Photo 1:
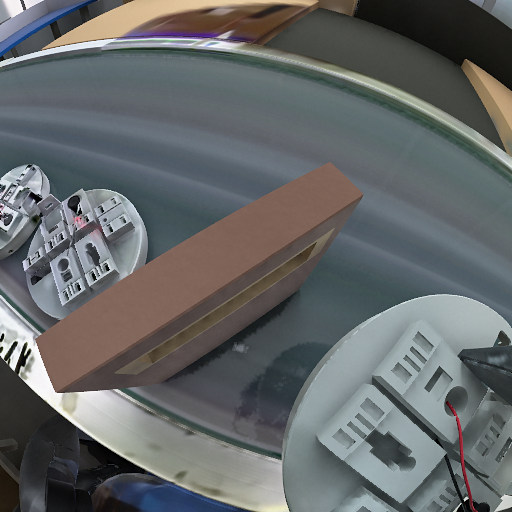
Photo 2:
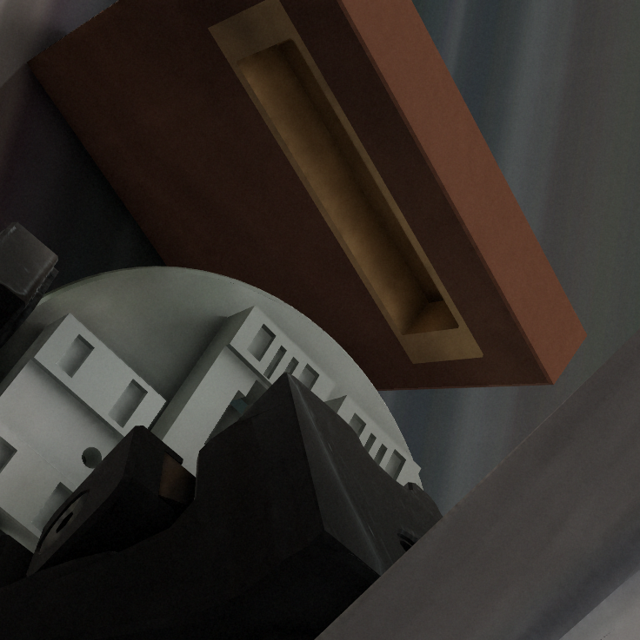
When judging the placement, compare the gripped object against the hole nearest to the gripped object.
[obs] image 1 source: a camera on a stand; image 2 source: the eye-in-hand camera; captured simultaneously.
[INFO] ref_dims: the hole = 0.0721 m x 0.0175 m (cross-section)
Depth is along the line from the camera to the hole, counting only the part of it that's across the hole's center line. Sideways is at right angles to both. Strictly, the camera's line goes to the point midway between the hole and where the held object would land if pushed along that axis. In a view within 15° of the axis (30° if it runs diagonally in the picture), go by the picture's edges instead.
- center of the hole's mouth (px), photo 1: (233, 305)
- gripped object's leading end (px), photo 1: (331, 350)
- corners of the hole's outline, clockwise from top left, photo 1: (135, 361), (318, 240), (306, 260), (152, 363)
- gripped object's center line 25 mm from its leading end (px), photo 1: (383, 398)
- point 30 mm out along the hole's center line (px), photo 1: (286, 377)
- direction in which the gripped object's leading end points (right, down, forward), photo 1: [-0.69, -0.64, 0.34]
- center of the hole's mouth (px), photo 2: (351, 199)
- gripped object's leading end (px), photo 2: (320, 351)
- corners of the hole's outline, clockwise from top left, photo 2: (235, 61), (290, 35), (461, 329), (402, 335)
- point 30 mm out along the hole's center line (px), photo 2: (268, 284)
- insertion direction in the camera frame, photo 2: [0.59, -0.63, 0.50]
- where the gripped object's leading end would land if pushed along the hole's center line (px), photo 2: (404, 257)
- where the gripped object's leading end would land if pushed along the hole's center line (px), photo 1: (272, 275)

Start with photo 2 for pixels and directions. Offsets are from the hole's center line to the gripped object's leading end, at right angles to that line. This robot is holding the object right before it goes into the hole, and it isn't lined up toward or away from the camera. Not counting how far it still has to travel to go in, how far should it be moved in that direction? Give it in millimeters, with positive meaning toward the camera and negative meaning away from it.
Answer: +2.3 mm

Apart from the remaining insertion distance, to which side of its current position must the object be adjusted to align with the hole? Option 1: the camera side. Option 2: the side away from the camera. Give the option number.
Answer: 1

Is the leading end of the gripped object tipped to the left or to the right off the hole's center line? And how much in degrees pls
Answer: 9 deg left

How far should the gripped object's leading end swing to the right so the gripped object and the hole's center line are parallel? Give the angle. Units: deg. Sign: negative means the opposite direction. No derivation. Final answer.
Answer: 9

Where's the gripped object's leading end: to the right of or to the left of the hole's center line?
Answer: right

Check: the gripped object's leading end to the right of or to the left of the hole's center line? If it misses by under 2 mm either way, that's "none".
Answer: right

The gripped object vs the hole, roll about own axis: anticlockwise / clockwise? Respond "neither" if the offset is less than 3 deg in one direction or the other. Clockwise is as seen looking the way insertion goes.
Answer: anticlockwise

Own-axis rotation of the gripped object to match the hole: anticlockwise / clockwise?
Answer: clockwise

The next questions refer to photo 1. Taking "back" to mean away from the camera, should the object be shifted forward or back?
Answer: back

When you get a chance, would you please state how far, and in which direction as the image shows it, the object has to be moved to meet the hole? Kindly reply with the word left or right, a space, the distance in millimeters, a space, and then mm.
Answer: left 16.6 mm

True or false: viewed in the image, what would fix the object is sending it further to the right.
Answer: False
